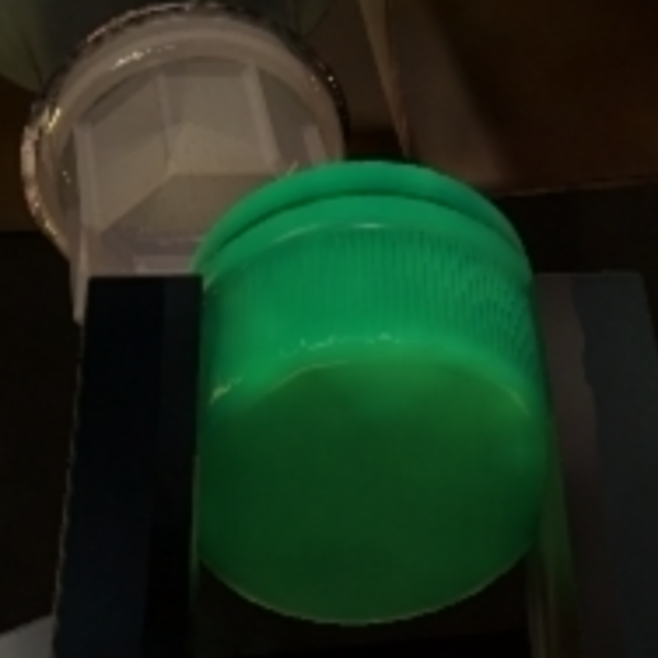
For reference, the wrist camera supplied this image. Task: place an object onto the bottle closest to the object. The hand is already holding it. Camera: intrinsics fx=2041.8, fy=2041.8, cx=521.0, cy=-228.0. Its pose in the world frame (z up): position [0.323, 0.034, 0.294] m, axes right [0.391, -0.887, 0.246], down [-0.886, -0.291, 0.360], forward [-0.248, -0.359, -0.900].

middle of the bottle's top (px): x=211, y=270
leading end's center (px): x=358, y=299
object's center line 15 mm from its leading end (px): x=369, y=457
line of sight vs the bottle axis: 35°
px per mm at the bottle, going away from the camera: 11.1
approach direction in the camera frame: [-0.25, -0.36, 0.90]
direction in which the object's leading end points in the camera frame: [-0.12, -0.45, 0.88]

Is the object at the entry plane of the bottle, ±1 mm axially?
no
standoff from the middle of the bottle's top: 9 mm
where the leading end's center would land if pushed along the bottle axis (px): x=337, y=228

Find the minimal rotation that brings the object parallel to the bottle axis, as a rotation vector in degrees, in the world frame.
[5, 8, 0]

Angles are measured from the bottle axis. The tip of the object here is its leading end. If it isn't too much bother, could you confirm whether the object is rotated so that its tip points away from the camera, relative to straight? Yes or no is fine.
No

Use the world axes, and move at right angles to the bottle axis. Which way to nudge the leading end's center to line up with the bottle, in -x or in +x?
-x

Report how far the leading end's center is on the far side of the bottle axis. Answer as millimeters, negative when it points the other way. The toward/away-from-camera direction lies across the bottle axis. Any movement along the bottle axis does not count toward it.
-1

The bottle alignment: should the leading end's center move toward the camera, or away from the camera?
away

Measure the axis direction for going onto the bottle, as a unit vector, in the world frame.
[0.00, 0.00, -1.00]

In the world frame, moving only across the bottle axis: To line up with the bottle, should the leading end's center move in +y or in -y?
+y

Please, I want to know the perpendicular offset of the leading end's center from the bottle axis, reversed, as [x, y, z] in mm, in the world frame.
[-5.8, 7.9, 0.0]
